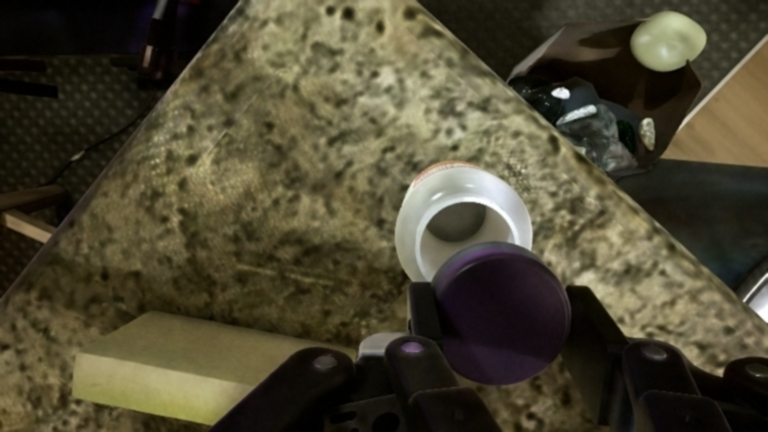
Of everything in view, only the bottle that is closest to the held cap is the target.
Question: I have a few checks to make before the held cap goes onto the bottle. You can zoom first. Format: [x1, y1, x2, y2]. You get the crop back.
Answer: [310, 110, 630, 430]
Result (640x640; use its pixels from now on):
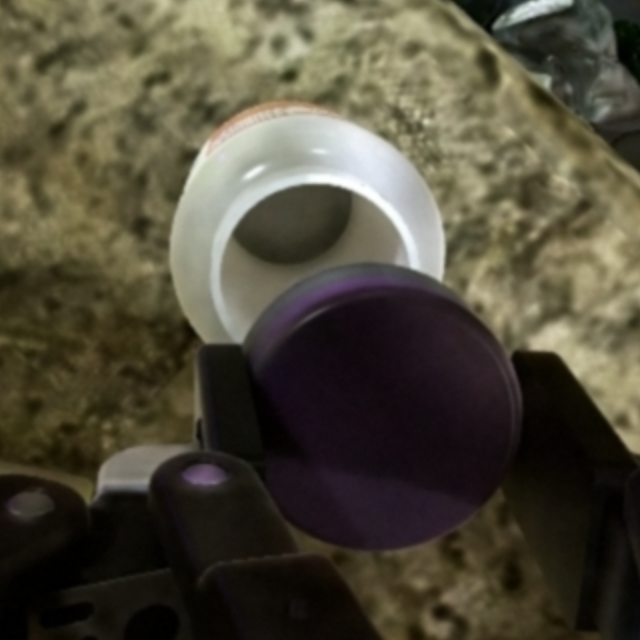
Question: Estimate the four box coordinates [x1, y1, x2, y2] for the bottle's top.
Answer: [211, 174, 420, 378]
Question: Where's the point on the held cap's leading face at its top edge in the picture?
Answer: (369, 261)
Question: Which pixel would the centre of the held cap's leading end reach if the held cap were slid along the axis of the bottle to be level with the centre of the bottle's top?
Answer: (351, 357)
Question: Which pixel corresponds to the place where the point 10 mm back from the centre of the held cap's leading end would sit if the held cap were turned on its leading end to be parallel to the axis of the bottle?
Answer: (371, 409)
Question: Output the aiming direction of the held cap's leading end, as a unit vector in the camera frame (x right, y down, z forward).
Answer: [0.00, -0.22, 0.98]
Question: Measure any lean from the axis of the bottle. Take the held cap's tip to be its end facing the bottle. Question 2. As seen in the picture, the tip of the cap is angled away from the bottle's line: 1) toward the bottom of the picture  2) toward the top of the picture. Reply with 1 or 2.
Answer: 2
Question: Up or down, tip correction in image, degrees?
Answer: Down 5°
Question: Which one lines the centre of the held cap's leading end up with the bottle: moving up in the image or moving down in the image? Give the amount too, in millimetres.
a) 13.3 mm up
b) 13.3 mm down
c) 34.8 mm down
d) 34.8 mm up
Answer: a
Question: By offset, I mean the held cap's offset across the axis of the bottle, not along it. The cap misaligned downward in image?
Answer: Yes
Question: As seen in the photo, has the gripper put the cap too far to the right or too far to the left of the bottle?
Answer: It has put it too far to the right.
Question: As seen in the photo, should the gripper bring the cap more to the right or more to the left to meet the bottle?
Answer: It should bring it more to the left.
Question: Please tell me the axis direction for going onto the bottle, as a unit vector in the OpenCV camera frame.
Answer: [0.07, -0.13, 0.99]
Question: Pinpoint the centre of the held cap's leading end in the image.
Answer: (364, 389)
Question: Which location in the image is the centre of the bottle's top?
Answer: (314, 277)
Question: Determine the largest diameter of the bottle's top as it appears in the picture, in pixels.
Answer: 210 px
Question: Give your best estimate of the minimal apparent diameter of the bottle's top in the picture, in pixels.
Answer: 203 px
